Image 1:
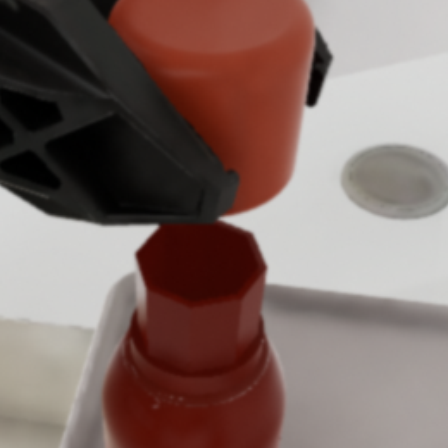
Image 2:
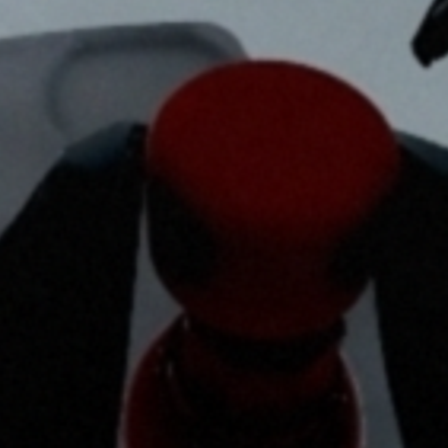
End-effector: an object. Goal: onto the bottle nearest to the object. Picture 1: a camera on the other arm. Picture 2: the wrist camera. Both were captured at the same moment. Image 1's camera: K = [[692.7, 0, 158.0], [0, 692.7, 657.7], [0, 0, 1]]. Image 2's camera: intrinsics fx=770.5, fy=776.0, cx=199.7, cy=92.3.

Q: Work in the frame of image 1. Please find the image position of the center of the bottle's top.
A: (201, 260)

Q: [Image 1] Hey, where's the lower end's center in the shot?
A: (204, 161)

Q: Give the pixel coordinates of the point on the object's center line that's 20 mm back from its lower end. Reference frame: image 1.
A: (211, 11)

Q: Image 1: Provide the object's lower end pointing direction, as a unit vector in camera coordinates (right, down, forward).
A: [0.01, 0.42, 0.91]

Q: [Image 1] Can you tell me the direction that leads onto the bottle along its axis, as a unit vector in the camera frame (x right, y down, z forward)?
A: [0.01, 0.39, 0.92]

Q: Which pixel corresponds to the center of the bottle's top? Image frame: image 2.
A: (266, 298)

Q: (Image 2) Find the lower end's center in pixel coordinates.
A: (260, 238)

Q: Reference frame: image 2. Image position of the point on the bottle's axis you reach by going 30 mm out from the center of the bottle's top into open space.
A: (293, 157)

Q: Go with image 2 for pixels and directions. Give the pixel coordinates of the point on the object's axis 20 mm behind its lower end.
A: (275, 132)

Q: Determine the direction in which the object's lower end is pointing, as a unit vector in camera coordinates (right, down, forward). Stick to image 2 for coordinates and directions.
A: [-0.04, 0.75, 0.66]

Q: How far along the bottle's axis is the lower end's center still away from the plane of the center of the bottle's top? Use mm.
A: 16.0 mm

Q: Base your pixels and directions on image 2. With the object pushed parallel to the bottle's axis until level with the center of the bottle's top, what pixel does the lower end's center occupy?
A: (248, 307)

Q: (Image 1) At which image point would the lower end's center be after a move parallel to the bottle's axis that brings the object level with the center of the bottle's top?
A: (200, 249)

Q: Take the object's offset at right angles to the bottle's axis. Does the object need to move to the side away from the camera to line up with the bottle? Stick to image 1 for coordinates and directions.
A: No

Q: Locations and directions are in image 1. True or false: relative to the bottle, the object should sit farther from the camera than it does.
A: False

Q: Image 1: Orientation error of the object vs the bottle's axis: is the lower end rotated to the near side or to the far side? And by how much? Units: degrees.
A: near side, 1.5 degrees

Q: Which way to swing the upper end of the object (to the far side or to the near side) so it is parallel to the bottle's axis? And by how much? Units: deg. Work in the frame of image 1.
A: near side, 1.5 degrees
